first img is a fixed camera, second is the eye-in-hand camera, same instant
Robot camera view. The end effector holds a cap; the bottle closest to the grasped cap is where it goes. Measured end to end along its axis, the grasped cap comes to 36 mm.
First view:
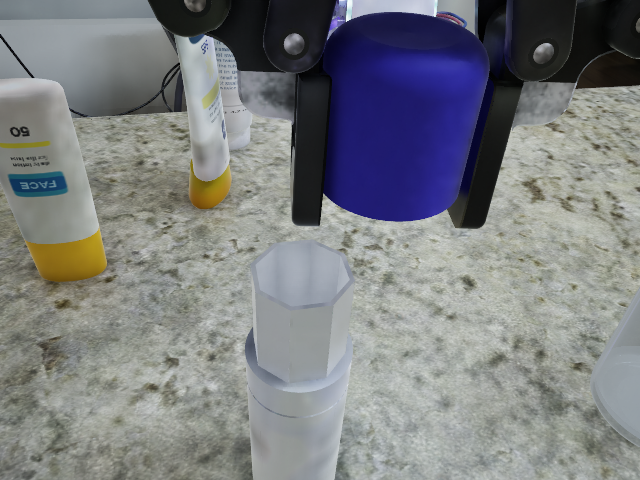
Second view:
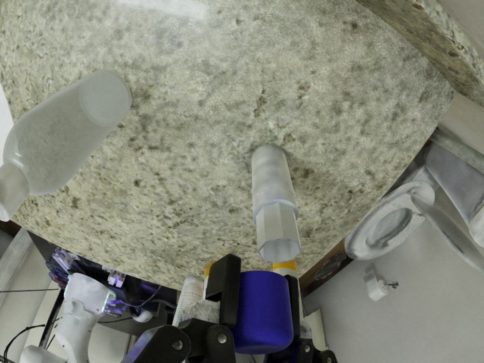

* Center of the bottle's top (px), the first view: [301, 271]
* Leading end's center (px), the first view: [386, 176]
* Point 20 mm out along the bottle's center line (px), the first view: [304, 215]
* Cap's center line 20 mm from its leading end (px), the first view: [398, 102]
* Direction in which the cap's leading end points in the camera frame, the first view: [-0.05, 0.76, 0.65]
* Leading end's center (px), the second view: [255, 287]
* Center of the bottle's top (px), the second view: [279, 251]
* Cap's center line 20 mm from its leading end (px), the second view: [256, 320]
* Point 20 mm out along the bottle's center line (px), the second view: [282, 277]
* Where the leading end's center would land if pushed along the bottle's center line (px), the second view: [254, 241]
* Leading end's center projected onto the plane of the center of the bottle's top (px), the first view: [371, 270]

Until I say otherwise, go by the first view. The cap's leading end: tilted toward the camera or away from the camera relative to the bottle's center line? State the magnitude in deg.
Away, 2°

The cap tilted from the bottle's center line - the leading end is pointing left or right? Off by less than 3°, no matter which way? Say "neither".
neither

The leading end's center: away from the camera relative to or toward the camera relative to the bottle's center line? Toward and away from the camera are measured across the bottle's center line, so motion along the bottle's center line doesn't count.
Away
